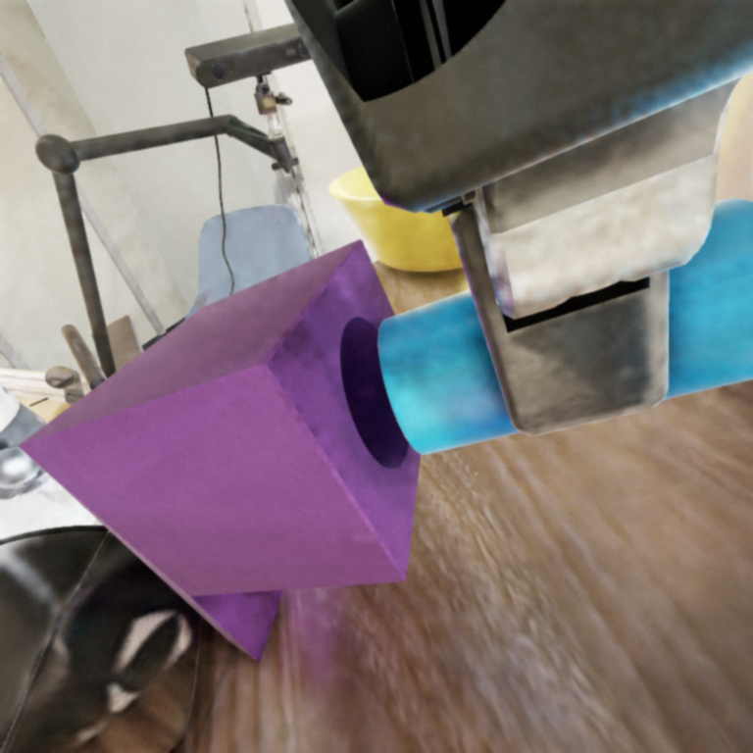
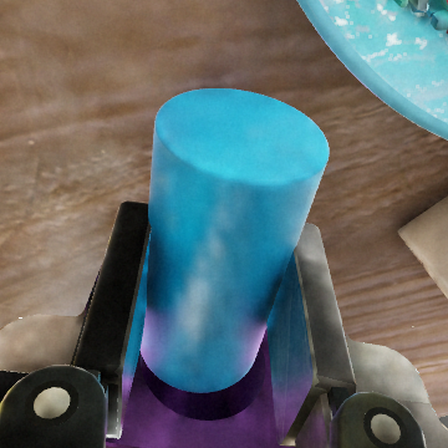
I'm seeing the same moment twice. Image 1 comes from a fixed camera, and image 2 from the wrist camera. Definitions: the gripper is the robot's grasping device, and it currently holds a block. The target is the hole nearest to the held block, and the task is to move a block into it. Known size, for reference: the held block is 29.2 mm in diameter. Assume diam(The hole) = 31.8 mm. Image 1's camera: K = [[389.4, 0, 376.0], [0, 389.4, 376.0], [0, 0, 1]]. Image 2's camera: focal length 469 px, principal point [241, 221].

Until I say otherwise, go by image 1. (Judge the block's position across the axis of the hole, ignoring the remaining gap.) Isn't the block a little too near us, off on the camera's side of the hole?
No
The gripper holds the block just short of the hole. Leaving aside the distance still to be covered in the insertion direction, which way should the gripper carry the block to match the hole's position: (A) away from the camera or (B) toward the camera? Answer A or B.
B
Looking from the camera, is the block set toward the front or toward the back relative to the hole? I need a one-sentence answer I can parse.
It is set toward the back.
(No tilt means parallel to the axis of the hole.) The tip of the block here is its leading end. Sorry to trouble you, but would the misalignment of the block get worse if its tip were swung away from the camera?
No
